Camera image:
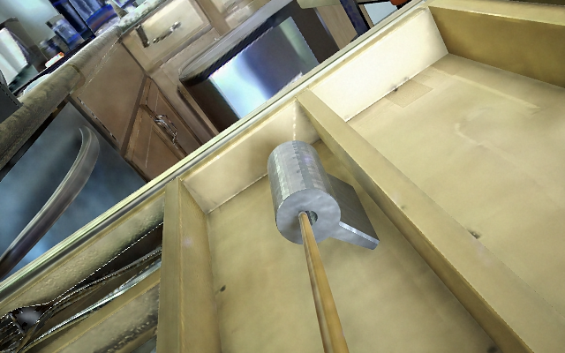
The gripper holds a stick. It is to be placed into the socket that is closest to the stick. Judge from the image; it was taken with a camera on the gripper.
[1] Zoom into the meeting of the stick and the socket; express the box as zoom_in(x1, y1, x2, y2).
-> zoom_in(240, 180, 340, 280)
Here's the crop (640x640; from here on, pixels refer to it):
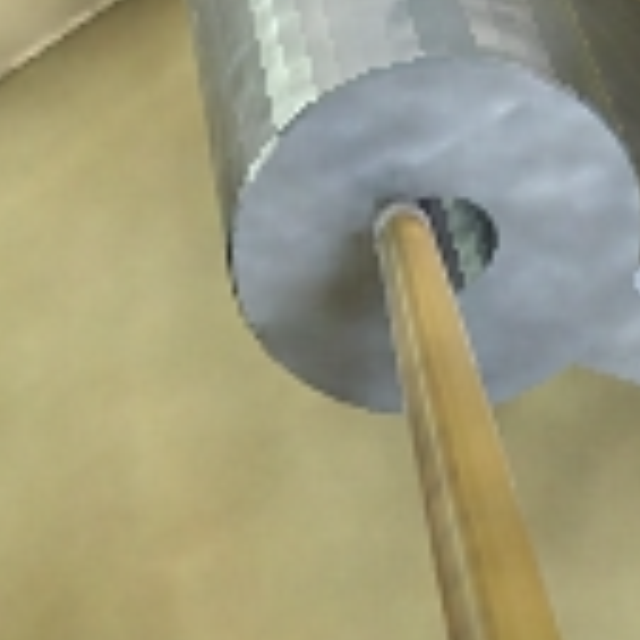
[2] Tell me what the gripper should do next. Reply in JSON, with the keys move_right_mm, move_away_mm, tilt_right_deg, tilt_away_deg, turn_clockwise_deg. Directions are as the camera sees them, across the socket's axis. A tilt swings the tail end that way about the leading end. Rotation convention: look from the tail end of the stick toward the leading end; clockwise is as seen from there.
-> {"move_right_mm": 1.9, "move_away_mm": 3.8, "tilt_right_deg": 0, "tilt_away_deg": 1, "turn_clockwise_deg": 0}
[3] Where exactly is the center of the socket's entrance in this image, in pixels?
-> (439, 246)
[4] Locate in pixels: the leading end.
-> (401, 226)
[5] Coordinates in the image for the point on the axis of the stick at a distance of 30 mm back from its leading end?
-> (477, 534)
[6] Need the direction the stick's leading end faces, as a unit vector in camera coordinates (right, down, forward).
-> [-0.09, -0.45, 0.89]
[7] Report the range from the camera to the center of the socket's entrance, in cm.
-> 18.2 cm
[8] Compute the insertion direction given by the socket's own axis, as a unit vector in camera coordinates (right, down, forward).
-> [-0.10, -0.46, 0.88]
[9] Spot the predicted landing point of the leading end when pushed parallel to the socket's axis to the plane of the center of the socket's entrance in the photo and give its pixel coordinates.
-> (395, 203)
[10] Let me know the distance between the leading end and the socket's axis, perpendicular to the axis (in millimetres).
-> 4.3 mm
